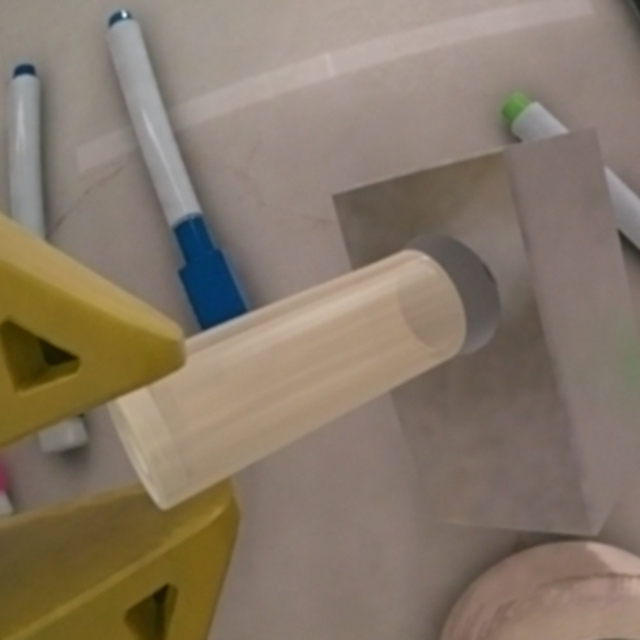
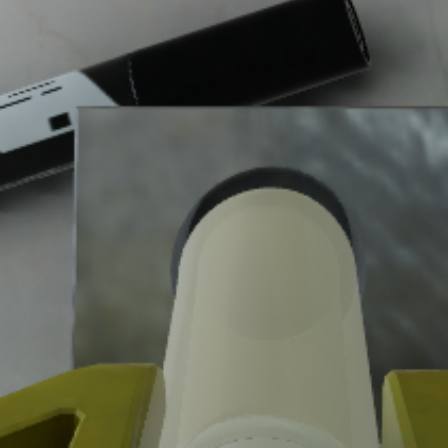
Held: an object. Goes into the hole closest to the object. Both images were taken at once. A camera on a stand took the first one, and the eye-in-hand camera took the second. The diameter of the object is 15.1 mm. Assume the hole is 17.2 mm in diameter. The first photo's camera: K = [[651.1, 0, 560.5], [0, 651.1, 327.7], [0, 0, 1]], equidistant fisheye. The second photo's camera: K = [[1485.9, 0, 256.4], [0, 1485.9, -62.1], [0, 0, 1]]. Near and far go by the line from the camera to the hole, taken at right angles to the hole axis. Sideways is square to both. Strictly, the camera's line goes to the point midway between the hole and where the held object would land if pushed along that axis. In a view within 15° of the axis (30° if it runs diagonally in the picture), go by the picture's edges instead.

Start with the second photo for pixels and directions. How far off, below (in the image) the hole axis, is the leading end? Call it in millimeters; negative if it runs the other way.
0.1
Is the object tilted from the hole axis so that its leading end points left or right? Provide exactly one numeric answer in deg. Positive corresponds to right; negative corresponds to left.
0
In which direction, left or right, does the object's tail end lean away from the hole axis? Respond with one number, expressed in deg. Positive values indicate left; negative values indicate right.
0
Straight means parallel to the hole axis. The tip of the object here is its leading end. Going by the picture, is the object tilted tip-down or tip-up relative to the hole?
tip-up
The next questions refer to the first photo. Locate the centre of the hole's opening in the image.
(443, 296)
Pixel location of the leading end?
(425, 305)
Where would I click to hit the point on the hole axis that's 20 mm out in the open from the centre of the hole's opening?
(347, 353)
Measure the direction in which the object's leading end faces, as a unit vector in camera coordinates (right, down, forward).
[0.62, -0.36, 0.70]
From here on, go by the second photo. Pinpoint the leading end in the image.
(268, 272)
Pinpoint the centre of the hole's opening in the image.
(269, 266)
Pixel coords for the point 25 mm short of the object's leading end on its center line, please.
(265, 410)
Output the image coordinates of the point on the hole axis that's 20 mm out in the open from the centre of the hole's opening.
(268, 292)
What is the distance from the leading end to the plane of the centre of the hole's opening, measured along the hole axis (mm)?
4.0 mm
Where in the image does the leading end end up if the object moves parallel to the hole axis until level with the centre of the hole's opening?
(268, 268)
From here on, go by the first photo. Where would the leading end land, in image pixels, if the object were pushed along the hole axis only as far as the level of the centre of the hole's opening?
(442, 296)
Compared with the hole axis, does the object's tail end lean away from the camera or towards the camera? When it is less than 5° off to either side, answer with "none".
Away
